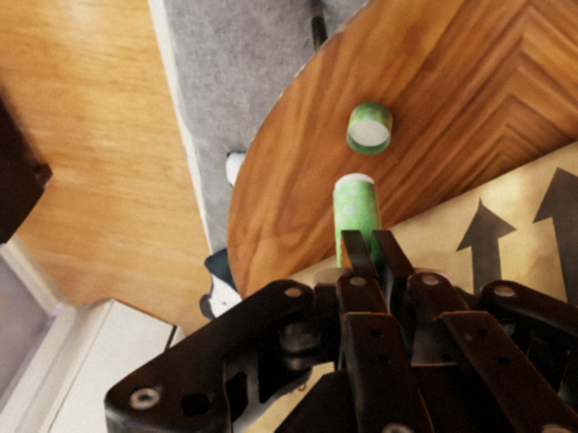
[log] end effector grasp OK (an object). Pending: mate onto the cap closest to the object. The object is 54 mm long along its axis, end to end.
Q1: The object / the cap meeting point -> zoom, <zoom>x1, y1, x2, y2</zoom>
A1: <zoom>280, 40, 480, 240</zoom>
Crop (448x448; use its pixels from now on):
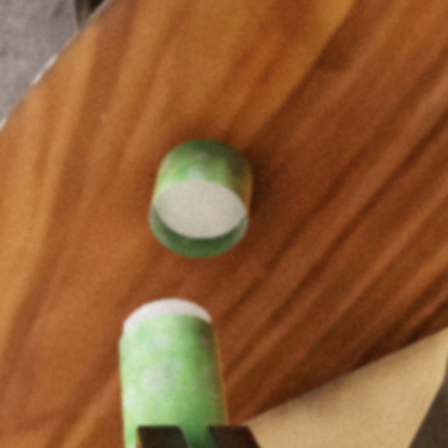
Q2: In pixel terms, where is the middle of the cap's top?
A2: (200, 204)
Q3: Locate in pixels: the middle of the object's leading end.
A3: (166, 321)
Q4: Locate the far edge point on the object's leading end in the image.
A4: (160, 345)
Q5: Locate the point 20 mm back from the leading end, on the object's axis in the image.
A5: (175, 414)
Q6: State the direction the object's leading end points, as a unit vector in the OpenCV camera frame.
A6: [-0.01, -0.86, 0.51]
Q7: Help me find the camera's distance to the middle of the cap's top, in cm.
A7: 20.0 cm
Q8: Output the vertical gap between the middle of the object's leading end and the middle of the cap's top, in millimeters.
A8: 20.1 mm
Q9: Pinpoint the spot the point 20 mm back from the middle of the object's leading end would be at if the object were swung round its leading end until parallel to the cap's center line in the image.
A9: (152, 401)
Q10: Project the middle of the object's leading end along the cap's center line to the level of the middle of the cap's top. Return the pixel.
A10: (178, 251)
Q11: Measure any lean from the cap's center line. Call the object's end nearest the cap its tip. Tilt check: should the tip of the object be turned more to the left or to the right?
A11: right
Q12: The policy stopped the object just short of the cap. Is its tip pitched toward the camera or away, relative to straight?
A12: Its tip is pitched toward the camera.
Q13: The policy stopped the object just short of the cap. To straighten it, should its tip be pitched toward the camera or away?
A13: Its tip should be pitched away from the camera.
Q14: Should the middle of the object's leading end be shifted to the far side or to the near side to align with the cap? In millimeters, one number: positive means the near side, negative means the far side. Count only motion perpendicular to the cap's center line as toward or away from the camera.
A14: 12.3
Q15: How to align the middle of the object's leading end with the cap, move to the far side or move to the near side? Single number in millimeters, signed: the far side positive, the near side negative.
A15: -12.3
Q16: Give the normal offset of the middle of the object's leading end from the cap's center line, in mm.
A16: 12.6 mm
